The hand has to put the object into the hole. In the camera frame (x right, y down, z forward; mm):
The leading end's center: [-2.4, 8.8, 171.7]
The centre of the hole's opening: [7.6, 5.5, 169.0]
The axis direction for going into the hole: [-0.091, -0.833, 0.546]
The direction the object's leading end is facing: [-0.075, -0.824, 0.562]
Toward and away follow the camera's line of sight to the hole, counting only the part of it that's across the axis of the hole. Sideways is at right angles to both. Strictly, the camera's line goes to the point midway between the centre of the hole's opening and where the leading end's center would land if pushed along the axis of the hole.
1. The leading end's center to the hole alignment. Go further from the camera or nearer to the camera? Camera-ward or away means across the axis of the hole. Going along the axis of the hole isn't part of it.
Nearer
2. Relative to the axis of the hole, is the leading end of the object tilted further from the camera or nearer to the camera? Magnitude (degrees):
1° further
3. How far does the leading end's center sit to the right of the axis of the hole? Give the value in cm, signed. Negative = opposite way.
-1.03
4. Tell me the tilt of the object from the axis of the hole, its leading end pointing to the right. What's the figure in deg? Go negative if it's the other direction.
1
